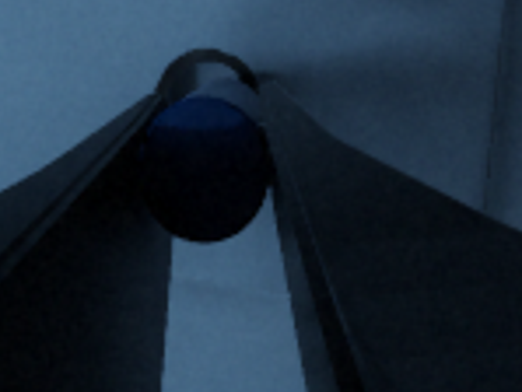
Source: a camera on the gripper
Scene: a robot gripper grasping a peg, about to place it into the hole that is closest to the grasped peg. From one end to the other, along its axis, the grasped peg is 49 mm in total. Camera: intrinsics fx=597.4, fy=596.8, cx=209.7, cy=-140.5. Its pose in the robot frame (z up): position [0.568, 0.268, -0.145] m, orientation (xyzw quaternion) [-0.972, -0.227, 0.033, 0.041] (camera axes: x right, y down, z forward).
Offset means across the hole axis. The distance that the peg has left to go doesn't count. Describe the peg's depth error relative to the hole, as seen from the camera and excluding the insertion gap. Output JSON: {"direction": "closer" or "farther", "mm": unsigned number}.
{"direction": "farther", "mm": 2}

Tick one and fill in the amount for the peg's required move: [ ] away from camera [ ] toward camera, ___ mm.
Toward camera, 2 mm

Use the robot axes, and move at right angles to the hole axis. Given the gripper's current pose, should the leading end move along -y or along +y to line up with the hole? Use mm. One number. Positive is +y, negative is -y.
0

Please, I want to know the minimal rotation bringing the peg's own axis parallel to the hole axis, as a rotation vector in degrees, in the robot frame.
[10, 7, 0]

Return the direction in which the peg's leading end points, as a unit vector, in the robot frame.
[0.12, -0.17, -0.98]

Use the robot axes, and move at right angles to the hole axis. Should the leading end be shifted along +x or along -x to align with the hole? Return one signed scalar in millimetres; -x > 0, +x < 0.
4

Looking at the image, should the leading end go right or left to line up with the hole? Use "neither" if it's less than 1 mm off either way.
left

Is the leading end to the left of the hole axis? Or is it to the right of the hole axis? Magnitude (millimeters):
right, 4 mm

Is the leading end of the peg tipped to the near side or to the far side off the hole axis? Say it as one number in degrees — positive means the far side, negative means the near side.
12

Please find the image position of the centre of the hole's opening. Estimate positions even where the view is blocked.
(208, 105)

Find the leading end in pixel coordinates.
(225, 120)

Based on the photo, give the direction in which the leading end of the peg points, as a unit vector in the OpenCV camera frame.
[0.08, 0.30, 0.95]

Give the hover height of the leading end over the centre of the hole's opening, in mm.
2 mm

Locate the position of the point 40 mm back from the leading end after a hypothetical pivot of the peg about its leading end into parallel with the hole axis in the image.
(219, 225)

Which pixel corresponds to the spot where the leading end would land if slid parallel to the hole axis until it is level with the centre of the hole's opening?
(226, 117)

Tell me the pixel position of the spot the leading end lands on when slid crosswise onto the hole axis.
(207, 109)
